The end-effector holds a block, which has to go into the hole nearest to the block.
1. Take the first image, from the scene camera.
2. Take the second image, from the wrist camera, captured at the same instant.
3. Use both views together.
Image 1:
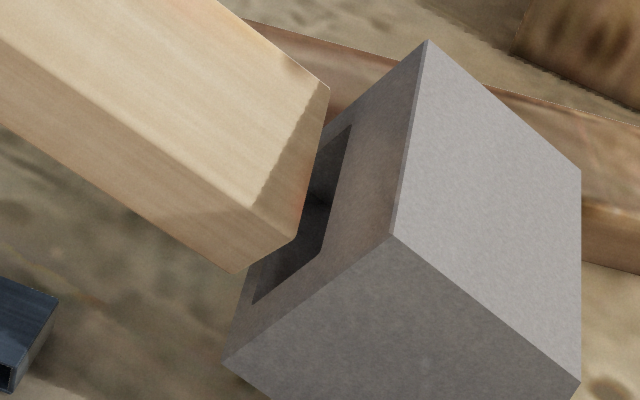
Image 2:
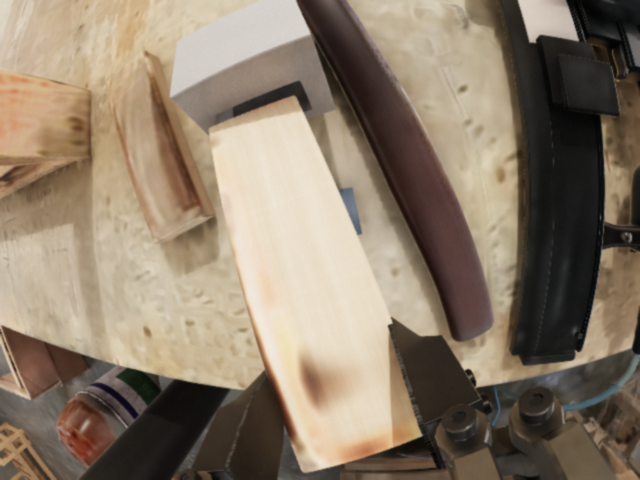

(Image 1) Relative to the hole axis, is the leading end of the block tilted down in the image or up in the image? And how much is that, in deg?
2° up
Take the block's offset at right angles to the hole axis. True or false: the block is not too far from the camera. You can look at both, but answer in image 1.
False
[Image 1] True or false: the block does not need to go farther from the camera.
True
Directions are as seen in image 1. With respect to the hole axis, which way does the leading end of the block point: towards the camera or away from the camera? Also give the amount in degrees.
7° away
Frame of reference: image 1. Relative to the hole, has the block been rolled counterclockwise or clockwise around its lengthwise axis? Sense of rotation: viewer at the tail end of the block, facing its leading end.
clockwise
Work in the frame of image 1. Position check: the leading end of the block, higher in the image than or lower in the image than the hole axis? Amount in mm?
3 mm higher
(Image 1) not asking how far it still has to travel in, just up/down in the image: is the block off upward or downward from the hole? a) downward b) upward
b
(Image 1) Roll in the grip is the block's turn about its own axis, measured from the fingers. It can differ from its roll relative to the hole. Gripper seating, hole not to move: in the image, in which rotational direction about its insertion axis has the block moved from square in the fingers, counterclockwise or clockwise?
Clockwise
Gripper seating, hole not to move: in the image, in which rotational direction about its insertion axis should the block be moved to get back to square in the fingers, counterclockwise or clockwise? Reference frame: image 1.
Counterclockwise
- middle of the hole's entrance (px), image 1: [303, 211]
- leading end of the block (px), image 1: [284, 181]
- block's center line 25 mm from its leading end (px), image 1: [201, 121]
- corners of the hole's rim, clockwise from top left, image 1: [289, 175], [352, 122], [320, 253], [250, 307]
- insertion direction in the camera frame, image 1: [0.75, 0.58, 0.32]
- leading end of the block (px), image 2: [257, 124]
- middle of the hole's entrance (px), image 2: [264, 111]
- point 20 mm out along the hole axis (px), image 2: [269, 139]
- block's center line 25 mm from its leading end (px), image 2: [267, 158]
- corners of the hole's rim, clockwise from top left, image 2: [214, 115], [300, 80], [312, 109], [235, 139]
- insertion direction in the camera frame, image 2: [-0.23, -0.92, 0.30]
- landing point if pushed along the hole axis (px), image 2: [255, 115]
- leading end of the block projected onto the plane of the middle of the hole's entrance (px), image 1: [305, 197]
